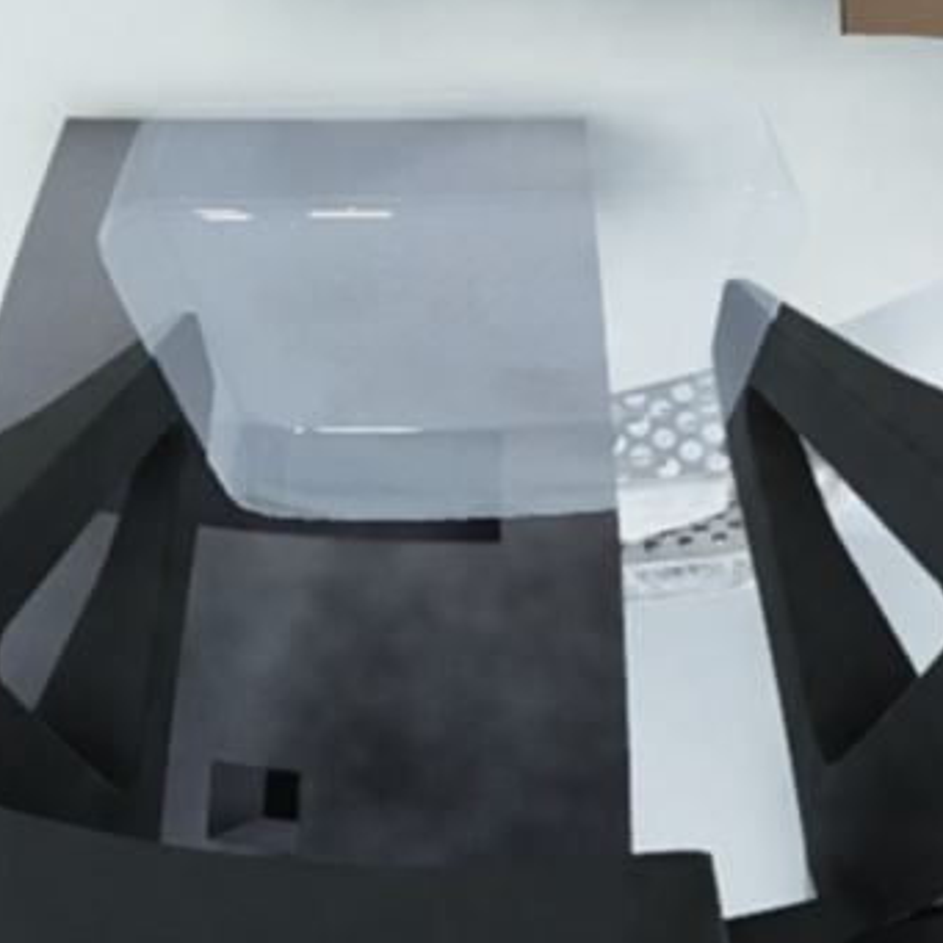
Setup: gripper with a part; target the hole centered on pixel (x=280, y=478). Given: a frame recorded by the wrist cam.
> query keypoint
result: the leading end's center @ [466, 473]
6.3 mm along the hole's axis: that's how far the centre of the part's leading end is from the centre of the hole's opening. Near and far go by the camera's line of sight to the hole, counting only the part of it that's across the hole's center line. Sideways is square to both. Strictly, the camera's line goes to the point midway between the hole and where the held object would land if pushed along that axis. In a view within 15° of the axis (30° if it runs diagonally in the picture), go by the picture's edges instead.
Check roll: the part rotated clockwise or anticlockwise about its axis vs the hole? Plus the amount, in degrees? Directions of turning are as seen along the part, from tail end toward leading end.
Anticlockwise, 2.3°
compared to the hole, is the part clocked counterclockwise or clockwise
counterclockwise
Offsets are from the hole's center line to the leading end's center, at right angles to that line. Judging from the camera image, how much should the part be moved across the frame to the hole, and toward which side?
28.4 mm toward the left
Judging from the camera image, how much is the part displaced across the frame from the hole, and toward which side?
28.4 mm toward the right
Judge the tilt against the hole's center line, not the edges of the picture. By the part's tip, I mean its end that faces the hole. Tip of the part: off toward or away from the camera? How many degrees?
Toward, 8.7°
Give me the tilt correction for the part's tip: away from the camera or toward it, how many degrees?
Away from the camera, 8.7°
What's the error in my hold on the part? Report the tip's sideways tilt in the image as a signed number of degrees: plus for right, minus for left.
-4.1°
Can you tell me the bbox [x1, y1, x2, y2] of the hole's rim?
[70, 406, 504, 542]
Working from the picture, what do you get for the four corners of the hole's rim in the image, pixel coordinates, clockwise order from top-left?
[91, 406], [503, 431], [504, 542], [70, 506]
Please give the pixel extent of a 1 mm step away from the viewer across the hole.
5.5
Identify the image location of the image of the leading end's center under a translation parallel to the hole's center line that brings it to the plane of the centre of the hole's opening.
[467, 483]
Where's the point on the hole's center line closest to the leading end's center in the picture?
[272, 468]
